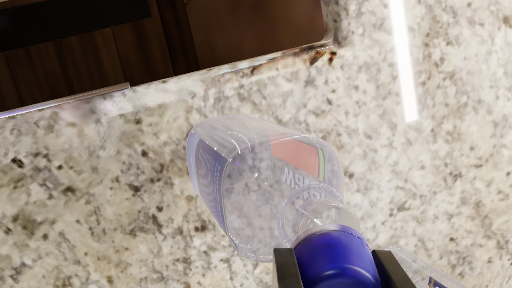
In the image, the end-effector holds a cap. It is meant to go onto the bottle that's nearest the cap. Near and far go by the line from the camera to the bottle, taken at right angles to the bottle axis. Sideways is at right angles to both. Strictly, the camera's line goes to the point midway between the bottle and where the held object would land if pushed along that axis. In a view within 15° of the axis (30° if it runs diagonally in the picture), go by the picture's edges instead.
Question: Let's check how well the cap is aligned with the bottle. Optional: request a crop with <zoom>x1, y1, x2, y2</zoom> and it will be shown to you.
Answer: <zoom>240, 128, 400, 288</zoom>
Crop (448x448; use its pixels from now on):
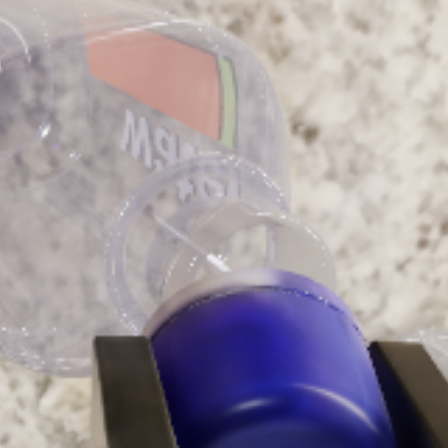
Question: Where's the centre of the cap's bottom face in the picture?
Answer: [248, 359]
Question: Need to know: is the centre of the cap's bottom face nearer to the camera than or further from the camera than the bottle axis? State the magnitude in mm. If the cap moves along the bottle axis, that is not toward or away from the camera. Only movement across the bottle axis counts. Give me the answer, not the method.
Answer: Nearer, 2.3 mm
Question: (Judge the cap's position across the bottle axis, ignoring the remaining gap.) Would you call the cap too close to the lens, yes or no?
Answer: Yes
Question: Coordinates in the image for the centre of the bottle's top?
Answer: [259, 298]
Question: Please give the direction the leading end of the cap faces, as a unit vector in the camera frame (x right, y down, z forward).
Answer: [0.00, -0.45, 0.89]
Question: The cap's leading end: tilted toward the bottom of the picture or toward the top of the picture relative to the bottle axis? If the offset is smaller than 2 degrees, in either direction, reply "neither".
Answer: Up
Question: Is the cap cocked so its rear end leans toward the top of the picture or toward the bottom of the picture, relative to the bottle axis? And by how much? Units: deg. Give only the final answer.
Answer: Down, 25 degrees
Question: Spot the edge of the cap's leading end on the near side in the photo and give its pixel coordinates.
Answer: [169, 295]
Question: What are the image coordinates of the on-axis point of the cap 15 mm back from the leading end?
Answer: [266, 441]
